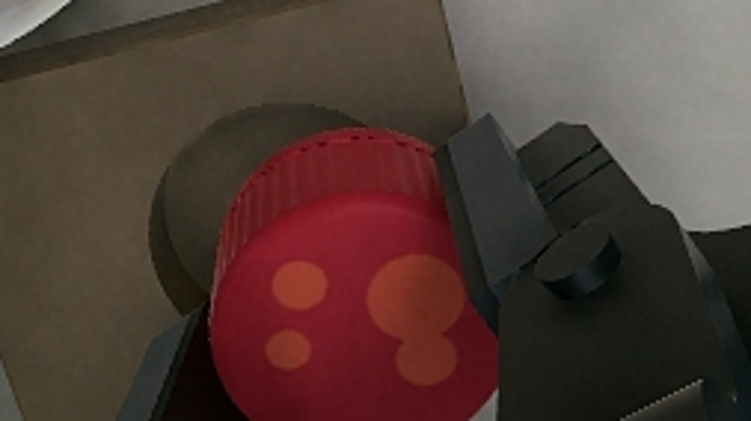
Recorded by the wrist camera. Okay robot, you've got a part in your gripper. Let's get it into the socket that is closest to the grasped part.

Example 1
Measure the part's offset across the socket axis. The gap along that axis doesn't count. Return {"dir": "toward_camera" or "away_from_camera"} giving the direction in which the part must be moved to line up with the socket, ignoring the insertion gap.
{"dir": "away_from_camera"}
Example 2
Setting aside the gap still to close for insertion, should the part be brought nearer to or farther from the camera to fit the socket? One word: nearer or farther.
farther
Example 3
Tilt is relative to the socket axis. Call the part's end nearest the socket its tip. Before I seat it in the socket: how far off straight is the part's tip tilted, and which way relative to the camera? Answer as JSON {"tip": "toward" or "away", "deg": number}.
{"tip": "toward", "deg": 4}
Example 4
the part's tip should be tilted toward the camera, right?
no
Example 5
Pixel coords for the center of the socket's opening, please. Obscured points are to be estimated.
(288, 236)
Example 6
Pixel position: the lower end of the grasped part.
(357, 254)
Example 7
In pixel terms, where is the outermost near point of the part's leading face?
(371, 126)
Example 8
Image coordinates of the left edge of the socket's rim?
(148, 225)
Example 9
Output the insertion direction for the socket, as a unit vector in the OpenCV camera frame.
[-0.03, -0.21, 0.98]
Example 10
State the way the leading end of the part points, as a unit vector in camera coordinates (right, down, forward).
[-0.07, -0.29, 0.96]
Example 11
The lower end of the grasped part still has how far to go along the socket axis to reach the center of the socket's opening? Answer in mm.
9.6 mm
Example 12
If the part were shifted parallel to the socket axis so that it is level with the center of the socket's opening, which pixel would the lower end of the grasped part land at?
(358, 219)
